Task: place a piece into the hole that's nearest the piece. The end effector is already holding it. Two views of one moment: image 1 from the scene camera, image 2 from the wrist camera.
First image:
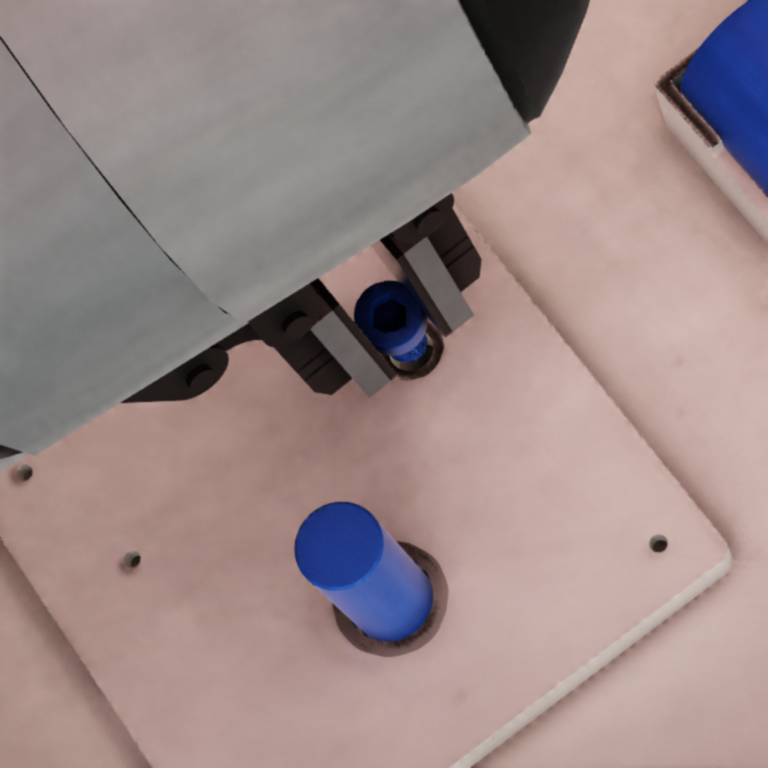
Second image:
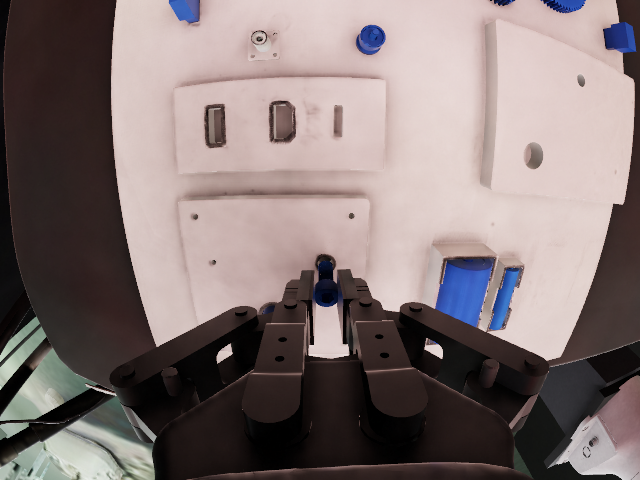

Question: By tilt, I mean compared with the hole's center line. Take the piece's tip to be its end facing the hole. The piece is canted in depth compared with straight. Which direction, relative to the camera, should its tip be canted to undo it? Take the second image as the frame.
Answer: Away from the camera

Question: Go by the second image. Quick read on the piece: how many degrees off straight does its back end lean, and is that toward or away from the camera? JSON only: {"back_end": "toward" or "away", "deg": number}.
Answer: {"back_end": "away", "deg": 10}

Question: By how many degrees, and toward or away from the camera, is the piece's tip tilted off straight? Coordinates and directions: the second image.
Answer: 10 degrees, toward the camera.
